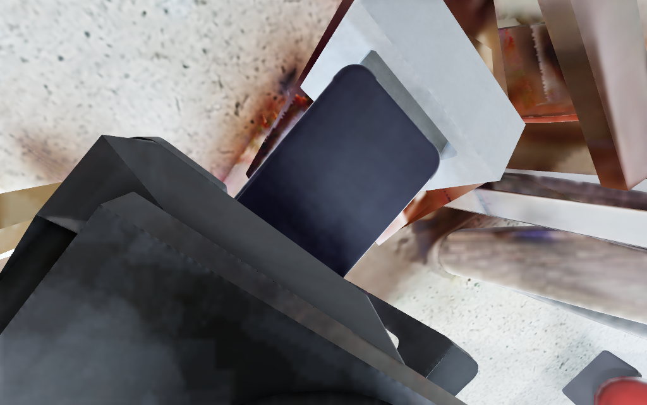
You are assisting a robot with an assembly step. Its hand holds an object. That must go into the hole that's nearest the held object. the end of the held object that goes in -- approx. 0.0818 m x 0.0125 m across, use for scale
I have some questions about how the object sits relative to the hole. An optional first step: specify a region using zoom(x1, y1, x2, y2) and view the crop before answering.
zoom(210, 0, 610, 400)
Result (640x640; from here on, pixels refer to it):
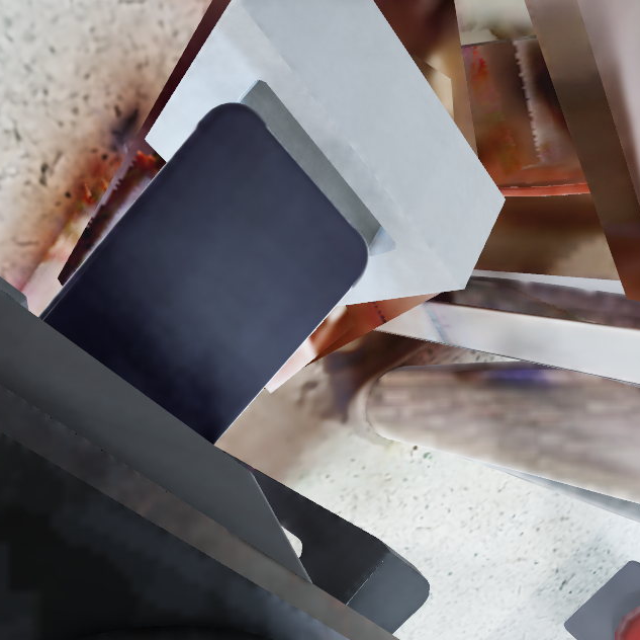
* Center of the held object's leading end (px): [308, 178]
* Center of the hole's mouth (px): [318, 178]
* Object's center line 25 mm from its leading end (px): [261, 232]
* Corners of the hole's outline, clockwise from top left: [259, 74], [400, 248], [364, 258], [233, 104]
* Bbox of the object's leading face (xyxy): [237, 98, 373, 243]
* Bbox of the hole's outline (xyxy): [233, 74, 400, 258]
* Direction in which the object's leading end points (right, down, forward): [0.65, -0.76, -0.04]
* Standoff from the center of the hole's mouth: 0.0149 m
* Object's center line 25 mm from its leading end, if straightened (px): [273, 227]
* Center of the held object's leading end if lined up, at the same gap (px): [301, 203]
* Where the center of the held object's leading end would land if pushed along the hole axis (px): [326, 152]
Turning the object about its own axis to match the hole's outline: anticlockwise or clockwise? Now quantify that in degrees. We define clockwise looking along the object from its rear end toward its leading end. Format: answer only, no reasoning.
1° anticlockwise
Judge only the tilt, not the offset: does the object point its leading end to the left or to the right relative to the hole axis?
Right
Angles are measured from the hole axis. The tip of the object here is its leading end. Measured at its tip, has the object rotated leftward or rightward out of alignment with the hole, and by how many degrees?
Rightward, 6°
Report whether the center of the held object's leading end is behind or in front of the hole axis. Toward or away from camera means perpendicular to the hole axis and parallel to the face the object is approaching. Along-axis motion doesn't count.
In front
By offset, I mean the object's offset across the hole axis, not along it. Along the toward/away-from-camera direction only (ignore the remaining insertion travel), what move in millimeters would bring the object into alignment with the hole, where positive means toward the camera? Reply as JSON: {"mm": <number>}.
{"mm": -12.0}
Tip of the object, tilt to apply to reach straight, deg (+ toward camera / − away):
-20°
